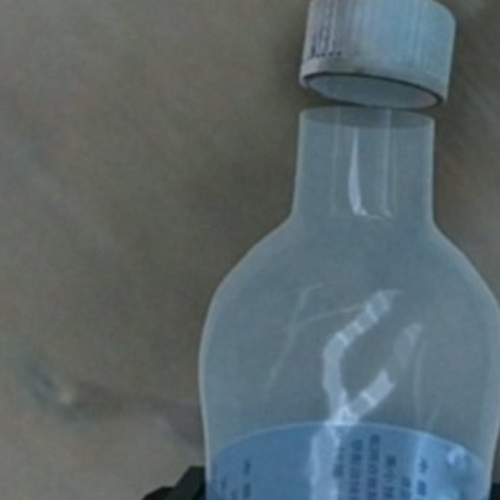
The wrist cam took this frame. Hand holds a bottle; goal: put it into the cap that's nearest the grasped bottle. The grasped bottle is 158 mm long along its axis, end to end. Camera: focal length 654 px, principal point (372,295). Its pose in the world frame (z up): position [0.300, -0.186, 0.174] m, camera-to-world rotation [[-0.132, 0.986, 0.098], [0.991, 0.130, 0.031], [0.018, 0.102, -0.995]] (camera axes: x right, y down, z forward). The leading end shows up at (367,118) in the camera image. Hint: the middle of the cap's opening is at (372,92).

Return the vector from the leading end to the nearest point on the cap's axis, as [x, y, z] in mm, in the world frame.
[0.1, 0.3, -15.5]
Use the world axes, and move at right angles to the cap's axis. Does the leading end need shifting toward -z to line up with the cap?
yes
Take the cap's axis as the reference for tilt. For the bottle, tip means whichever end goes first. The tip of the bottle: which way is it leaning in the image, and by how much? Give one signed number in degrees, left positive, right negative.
5°
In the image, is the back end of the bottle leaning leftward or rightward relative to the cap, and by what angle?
Rightward, 5°
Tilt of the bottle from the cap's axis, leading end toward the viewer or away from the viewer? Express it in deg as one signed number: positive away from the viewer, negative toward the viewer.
-1
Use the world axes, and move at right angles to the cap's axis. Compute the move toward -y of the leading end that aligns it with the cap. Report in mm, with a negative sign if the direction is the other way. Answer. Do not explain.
-0.3
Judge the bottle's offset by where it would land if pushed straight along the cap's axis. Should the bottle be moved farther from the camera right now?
Yes
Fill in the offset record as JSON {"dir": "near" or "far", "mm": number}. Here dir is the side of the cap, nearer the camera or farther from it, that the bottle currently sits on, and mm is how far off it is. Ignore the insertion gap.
{"dir": "near", "mm": 15.5}
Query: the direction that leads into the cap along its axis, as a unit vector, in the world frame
[-1.00, 0.00, 0.00]
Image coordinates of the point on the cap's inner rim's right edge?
(436,102)
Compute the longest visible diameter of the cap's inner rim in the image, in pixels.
128
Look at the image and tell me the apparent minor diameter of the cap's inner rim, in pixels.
27
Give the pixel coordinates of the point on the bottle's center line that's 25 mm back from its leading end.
(360,248)
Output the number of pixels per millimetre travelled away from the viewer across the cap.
1.0
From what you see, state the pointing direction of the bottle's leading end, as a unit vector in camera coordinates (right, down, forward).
[0.05, -0.99, -0.11]
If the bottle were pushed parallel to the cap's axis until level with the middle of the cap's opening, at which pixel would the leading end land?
(372,75)
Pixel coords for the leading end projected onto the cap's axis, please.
(367,130)
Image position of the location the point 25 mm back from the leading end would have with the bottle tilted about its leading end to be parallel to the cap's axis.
(350,248)
